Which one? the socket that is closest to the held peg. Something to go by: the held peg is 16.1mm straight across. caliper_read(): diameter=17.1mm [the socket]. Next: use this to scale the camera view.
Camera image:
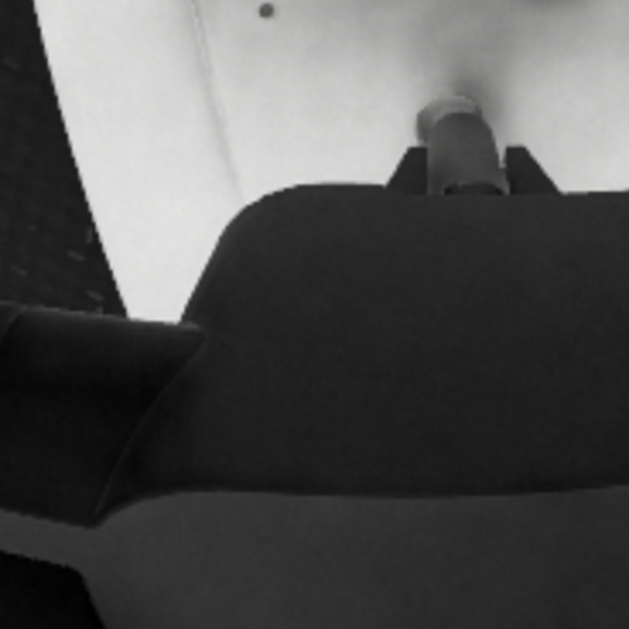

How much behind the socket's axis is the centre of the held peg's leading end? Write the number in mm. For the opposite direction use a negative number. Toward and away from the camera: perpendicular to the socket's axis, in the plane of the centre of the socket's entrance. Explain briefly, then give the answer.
Leading end at (460, 143), socket at (450, 128)
Gap along the axis ≈ 3.3 mm
Pushed straight in, it lands at (460, 139)
Its miss has a component of 11.8 px away from the viewer
Scale that way ≈ 3.89 px/mm
Offset = 11.8 / 3.89 = 3.0 mm
Final answer: 3.0
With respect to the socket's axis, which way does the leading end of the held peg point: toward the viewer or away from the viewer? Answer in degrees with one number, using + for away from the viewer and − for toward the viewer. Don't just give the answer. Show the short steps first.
If it were straight, the held peg would be seen about 17° from end-on
It's seen about 17° from end-on
Its rear end leans 17 - 17 = 0°
Final answer: 0
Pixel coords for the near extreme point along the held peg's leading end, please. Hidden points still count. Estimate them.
(456, 111)
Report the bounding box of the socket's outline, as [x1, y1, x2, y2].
[415, 94, 485, 162]
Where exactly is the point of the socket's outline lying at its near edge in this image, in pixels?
(446, 95)
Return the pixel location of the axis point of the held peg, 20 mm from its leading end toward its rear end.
(464, 170)
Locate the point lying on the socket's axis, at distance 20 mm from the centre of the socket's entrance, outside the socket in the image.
(453, 153)
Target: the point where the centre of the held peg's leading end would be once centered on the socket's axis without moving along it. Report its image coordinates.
(451, 132)
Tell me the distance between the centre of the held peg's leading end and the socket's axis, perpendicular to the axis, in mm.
3.6
